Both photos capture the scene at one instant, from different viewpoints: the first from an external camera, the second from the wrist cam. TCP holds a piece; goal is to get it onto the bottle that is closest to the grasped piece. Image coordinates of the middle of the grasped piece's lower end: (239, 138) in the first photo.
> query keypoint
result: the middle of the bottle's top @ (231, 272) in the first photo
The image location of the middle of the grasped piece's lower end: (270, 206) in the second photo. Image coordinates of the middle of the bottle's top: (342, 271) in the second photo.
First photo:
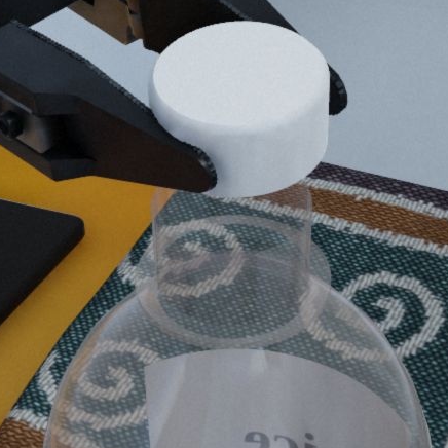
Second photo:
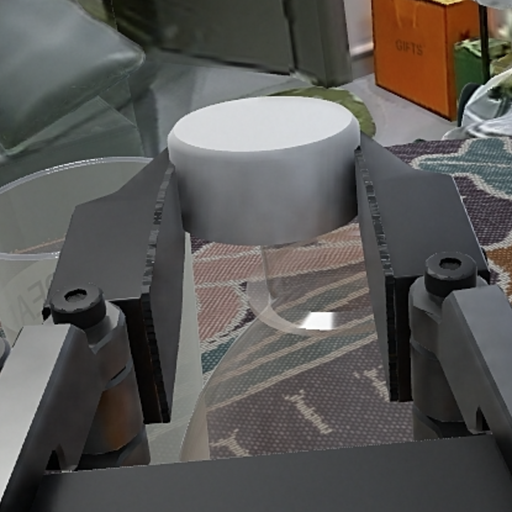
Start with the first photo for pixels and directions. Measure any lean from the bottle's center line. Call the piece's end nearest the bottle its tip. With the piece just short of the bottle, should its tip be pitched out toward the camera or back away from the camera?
Out toward the camera

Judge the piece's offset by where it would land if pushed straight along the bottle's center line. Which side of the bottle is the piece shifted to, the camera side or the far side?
The far side, 15 mm.

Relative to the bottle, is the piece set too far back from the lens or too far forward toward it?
Too far back from the lens, 15 mm.
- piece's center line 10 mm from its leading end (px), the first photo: (238, 95)
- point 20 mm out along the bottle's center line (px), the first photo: (229, 187)
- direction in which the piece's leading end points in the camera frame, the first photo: [0.10, 0.67, 0.74]
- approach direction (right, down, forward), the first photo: [0.08, 0.73, 0.68]
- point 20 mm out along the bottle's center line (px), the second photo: (329, 176)
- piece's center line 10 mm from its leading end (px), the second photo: (265, 152)
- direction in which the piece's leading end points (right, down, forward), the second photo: [0.05, 0.94, 0.34]
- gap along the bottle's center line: 20 mm
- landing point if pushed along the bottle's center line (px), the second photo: (285, 305)
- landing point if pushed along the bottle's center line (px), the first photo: (240, 223)

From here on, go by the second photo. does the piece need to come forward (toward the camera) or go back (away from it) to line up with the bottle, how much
back, 9 mm

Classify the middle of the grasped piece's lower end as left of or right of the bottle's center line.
left

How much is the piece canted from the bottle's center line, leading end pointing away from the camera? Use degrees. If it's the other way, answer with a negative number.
-2.8

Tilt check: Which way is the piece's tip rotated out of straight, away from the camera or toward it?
The tip is rotated 2.8° toward the camera.

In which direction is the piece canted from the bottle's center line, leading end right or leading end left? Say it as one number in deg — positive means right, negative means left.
-3.8

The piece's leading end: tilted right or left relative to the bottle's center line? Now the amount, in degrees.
3.8° left
